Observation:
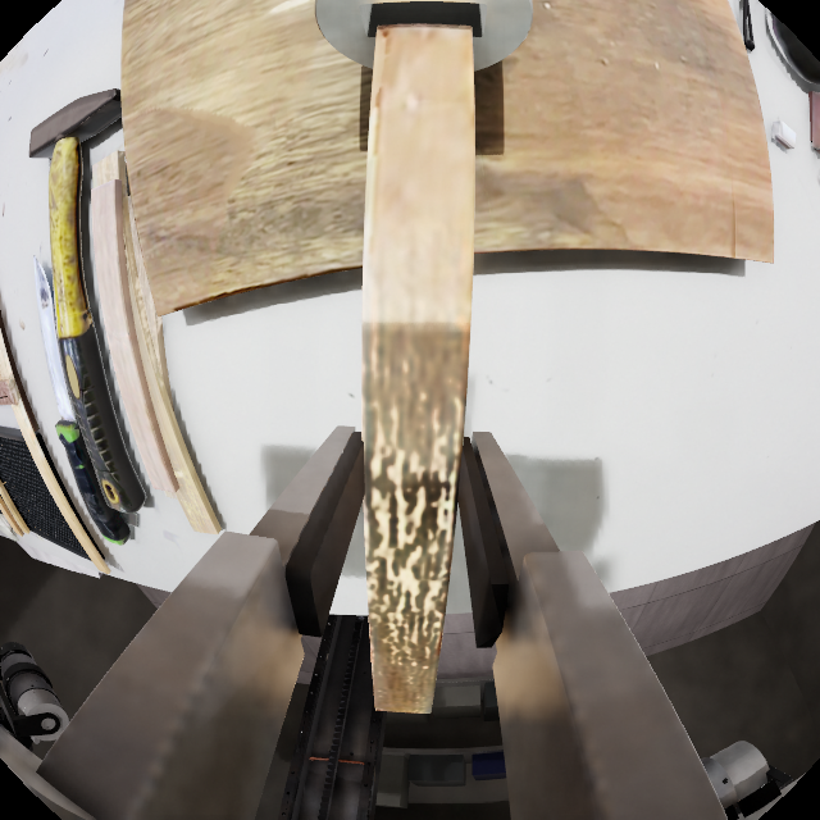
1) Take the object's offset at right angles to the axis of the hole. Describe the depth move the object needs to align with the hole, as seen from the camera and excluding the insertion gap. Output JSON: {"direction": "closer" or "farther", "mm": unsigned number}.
{"direction": "closer", "mm": 4}
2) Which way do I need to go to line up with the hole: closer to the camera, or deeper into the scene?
Closer to the camera.
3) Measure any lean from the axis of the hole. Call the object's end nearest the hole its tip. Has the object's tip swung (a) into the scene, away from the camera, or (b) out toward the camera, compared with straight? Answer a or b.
b
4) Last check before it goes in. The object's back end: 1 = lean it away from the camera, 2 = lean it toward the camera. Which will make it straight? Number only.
2
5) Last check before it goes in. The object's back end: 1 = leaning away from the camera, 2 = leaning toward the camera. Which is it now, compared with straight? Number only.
1
